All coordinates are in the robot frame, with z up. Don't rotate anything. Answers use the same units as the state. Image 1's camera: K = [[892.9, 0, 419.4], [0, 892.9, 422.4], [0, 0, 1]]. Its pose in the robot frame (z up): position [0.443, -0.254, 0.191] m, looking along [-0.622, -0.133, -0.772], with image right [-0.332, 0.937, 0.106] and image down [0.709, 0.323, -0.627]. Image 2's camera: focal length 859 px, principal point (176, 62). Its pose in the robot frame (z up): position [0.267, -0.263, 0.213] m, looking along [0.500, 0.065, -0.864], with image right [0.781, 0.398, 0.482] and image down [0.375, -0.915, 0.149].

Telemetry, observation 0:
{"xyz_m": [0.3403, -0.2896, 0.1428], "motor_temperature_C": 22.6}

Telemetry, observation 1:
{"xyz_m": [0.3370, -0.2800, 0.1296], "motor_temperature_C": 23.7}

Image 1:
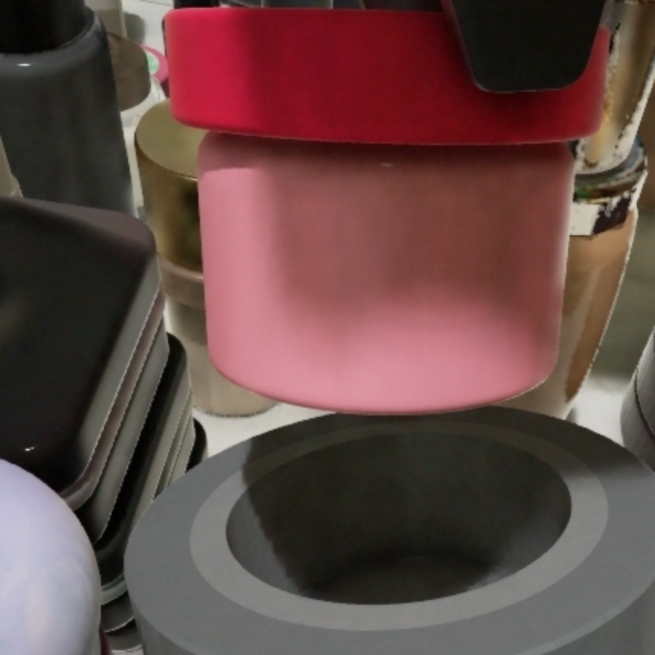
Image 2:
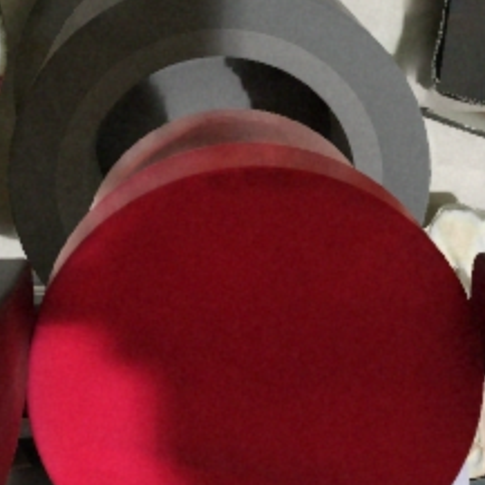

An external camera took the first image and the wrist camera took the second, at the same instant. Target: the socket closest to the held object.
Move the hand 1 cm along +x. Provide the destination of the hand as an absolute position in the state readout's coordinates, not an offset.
[0.3470, -0.2800, 0.1296]
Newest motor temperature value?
23.7 C
